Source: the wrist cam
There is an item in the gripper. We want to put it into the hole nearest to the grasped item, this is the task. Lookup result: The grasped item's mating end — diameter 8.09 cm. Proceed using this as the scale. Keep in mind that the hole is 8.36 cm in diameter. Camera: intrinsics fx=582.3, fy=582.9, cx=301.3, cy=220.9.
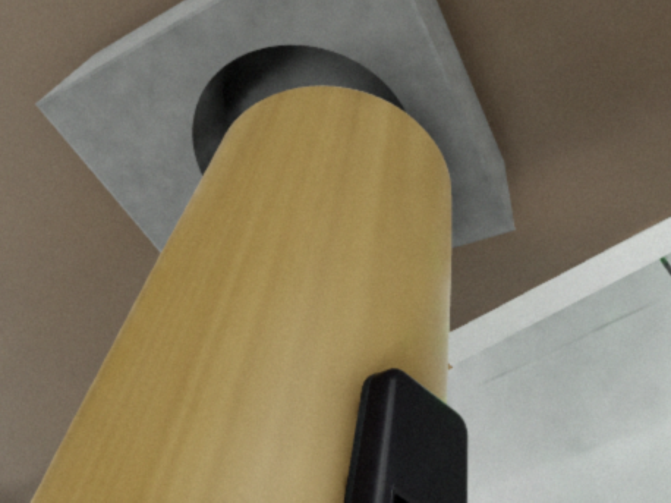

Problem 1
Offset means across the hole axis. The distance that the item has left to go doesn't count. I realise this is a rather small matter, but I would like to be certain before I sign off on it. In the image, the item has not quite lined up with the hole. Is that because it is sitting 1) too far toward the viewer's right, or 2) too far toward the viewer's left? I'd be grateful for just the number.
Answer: 1

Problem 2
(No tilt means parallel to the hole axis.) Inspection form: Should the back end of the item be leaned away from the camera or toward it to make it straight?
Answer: The back end should be leaned 3° toward the camera.

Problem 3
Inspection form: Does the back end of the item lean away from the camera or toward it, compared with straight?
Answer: The back end leans 3° away from the camera.
